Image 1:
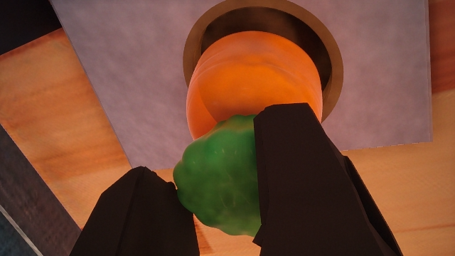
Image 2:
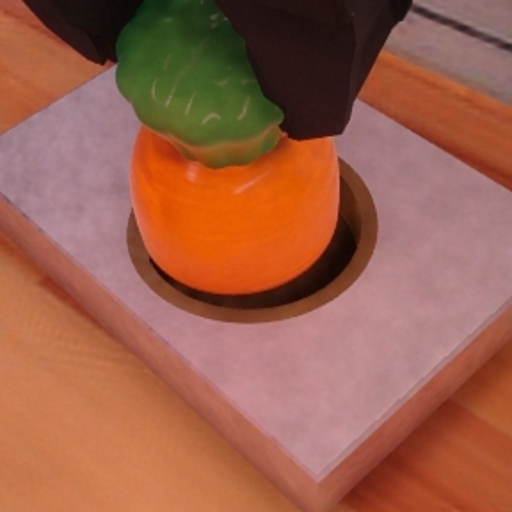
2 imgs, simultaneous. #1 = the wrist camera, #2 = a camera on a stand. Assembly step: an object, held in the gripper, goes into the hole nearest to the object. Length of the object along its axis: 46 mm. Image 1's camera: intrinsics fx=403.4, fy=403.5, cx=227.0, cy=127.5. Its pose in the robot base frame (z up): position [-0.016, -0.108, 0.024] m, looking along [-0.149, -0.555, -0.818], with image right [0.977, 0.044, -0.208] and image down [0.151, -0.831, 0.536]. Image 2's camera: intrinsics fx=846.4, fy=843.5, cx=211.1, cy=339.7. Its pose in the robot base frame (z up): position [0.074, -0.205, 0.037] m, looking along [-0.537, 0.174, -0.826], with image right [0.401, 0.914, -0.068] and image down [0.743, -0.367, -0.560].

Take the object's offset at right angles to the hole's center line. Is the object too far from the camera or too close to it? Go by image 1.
Too far from the camera, by 2 mm.
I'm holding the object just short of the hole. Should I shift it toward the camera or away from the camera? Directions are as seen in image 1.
I should shift it toward the camera.
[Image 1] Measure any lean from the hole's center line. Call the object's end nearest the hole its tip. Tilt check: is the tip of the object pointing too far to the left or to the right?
left
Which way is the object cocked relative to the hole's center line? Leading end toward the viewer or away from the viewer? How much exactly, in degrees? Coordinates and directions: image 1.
toward, 4°
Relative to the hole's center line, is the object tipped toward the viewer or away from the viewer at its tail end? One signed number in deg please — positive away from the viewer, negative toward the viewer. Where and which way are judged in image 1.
4
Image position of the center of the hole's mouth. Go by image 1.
x=258, y=77
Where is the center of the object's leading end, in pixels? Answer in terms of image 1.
x=255, y=89
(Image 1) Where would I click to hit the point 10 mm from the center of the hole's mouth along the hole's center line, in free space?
x=253, y=92
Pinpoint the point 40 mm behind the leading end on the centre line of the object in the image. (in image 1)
x=240, y=187
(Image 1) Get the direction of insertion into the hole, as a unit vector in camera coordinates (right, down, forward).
[0.21, -0.54, 0.82]
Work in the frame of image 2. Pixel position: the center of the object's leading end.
x=238, y=211
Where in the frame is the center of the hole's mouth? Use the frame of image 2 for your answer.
x=250, y=220
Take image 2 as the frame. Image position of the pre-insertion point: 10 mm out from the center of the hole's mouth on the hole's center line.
x=248, y=183
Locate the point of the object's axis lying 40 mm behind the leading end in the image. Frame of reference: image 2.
x=216, y=47
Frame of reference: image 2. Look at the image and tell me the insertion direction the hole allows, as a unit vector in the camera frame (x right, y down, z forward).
[0.07, 0.56, 0.83]
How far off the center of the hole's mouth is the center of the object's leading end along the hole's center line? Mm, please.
3 mm
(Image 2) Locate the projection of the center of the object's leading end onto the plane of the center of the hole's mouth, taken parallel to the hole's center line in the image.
x=238, y=223
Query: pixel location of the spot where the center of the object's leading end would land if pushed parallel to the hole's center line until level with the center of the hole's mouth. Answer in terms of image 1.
x=257, y=84
